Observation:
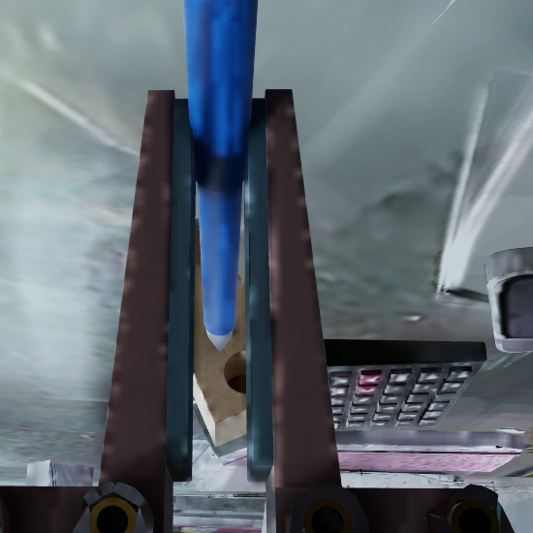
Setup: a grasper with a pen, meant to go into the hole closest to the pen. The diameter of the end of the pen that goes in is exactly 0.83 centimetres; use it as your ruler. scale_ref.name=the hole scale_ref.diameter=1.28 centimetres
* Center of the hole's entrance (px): (245, 371)
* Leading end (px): (219, 349)
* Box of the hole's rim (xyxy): [223, 350, 267, 393]
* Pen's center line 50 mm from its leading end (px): (219, 275)
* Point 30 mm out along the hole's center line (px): (249, 338)
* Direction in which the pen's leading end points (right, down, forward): [0.02, 0.41, 0.91]
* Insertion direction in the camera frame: [0.02, 0.38, 0.93]
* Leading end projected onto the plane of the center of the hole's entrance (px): (219, 355)
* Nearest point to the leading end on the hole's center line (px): (246, 366)
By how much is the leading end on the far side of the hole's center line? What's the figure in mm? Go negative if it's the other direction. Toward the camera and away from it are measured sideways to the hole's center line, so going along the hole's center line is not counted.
4
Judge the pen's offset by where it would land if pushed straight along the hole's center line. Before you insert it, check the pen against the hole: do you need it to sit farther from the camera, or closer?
Closer
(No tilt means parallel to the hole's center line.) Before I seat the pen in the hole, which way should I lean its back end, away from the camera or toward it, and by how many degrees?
Toward the camera, by 1.8 degrees.
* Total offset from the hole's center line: 9 mm
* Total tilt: 1.8°
